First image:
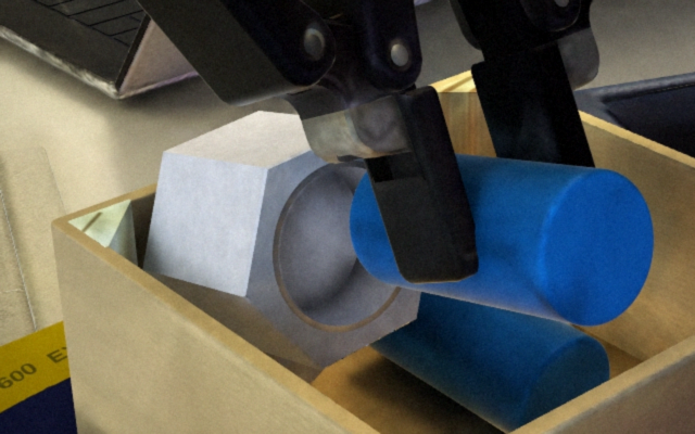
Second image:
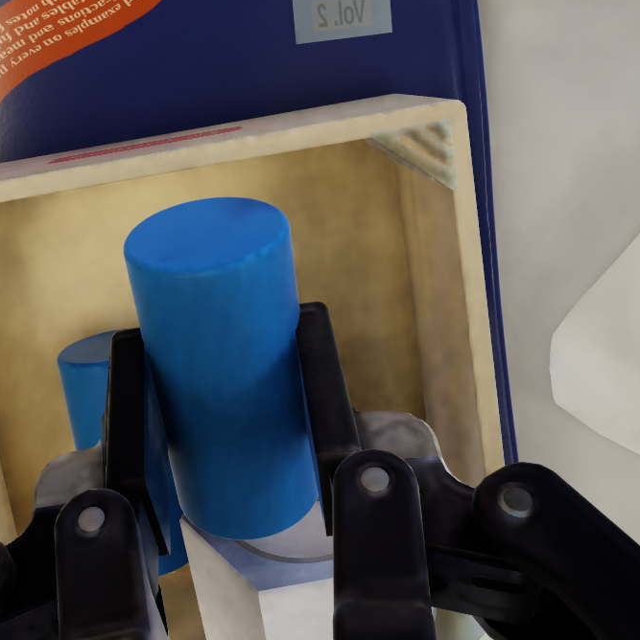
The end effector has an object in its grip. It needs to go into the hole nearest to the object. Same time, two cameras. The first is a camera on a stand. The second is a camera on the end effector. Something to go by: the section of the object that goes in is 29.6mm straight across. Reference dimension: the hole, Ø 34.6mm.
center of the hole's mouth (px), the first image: (345, 246)
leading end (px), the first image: (402, 217)
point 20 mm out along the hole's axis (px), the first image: (402, 258)
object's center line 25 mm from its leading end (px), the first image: (478, 229)
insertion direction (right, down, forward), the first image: [-0.59, -0.11, 0.80]
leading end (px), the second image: (249, 488)
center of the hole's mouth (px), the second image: (303, 495)
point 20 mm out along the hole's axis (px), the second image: (293, 421)
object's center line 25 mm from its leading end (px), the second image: (232, 391)
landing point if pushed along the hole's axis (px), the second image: (253, 515)
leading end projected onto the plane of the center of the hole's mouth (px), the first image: (381, 213)

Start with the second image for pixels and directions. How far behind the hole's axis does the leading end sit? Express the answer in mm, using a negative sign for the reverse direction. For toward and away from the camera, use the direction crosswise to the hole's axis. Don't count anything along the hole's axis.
-3.9

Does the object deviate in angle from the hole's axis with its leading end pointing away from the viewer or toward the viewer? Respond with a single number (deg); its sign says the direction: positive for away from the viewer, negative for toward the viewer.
0.6

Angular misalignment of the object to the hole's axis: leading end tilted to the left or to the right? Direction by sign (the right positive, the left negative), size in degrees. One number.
-0.1

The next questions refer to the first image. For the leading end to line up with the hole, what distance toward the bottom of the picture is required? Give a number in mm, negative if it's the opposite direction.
8.6

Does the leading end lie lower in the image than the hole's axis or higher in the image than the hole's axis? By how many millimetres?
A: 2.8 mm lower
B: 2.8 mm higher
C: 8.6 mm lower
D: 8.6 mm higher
D
